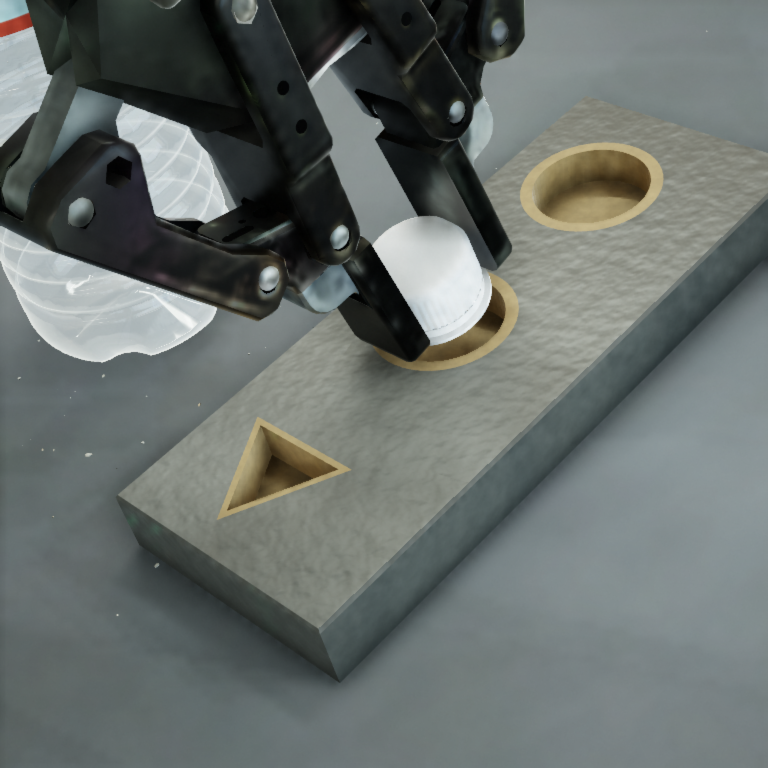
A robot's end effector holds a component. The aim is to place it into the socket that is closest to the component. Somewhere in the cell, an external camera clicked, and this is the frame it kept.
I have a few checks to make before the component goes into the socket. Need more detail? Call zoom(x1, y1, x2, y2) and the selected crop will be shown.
zoom(310, 190, 530, 410)
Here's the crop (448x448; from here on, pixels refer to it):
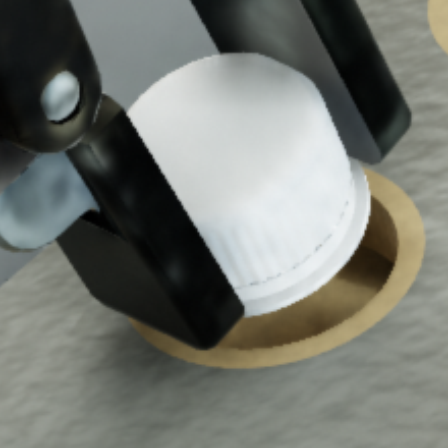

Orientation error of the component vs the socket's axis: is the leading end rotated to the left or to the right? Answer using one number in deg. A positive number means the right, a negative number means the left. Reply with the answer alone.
7

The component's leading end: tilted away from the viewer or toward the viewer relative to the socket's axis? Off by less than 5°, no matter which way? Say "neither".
away

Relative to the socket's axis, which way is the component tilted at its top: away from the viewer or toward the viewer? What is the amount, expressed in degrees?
toward, 8°

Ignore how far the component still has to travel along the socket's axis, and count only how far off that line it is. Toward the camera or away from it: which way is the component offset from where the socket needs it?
Away

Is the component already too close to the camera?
No

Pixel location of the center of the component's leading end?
(256, 224)

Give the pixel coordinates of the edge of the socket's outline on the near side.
(293, 343)

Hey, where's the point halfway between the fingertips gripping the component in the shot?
(259, 216)

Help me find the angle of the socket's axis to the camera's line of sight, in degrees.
50°

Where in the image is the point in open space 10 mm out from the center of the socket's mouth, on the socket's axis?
(254, 195)

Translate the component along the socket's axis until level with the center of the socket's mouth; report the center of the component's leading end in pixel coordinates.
(264, 253)
